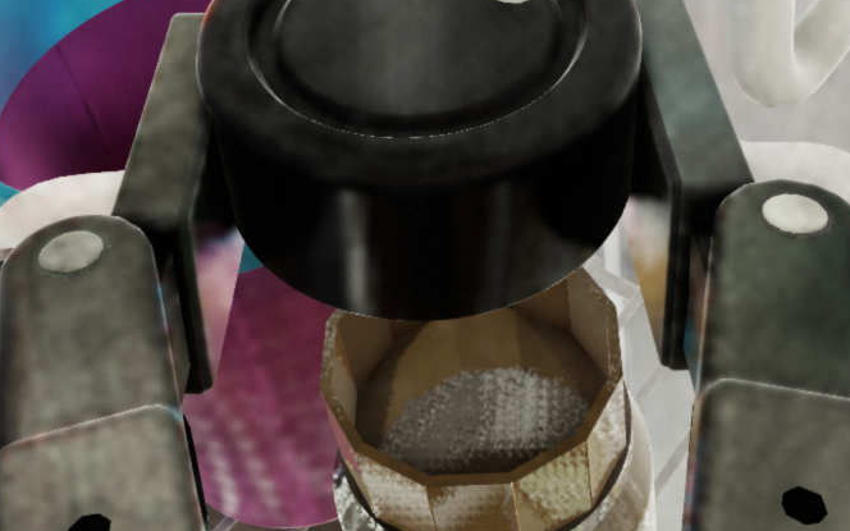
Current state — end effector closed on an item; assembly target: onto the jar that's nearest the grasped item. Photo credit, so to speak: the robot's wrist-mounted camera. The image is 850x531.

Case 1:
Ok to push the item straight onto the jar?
Not yet. Swing the item's back end 4° to the left, pivoting on its leading end. Move the item 1.8 mm toward the viewer. Then slide it straight on.
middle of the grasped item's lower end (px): [429, 156]
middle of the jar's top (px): [467, 346]
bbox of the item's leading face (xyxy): [227, 24, 633, 323]
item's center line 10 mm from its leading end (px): [423, 88]
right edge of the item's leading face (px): [628, 128]
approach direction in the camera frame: [0.13, 0.74, 0.65]
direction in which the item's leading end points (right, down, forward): [0.07, 0.74, 0.67]
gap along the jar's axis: 32.3 mm
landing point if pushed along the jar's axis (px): [462, 335]
